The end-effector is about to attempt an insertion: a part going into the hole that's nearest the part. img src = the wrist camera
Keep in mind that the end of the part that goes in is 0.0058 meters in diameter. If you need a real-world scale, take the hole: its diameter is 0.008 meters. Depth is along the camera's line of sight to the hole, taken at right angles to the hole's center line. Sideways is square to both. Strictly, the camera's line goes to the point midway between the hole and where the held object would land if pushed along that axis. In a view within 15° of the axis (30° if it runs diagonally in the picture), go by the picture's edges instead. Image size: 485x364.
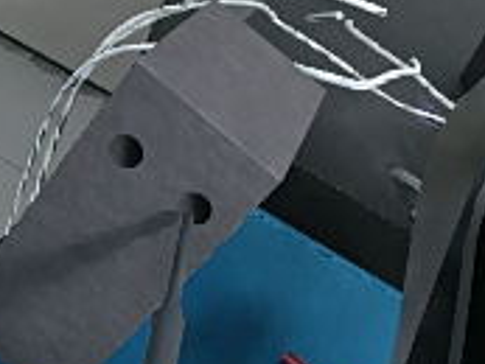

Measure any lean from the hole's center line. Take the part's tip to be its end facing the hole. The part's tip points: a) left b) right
a
